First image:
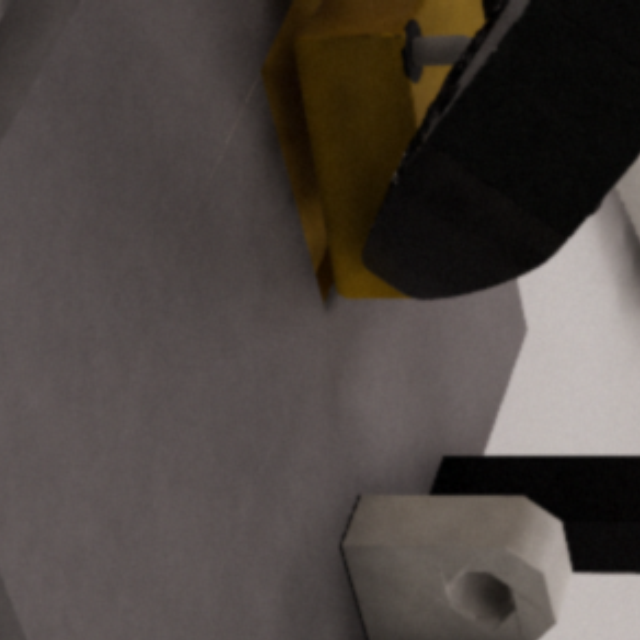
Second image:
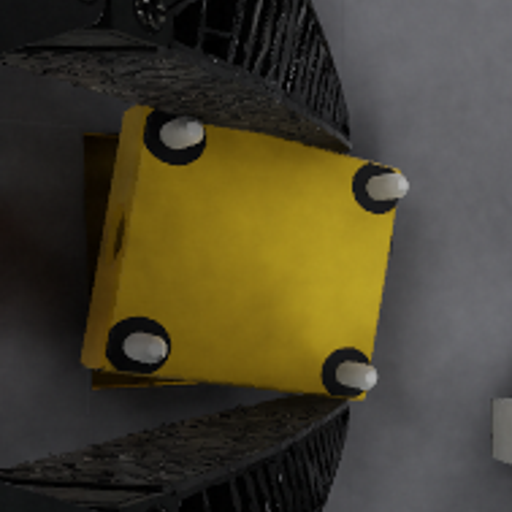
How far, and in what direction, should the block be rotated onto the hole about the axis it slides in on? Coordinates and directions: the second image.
10.6 degrees counterclockwise
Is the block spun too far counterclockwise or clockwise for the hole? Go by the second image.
Clockwise
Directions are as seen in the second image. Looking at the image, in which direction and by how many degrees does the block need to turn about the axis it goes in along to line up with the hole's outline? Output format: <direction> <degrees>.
counterclockwise 10.6
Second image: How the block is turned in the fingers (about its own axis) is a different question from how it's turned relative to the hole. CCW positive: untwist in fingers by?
+9.0°
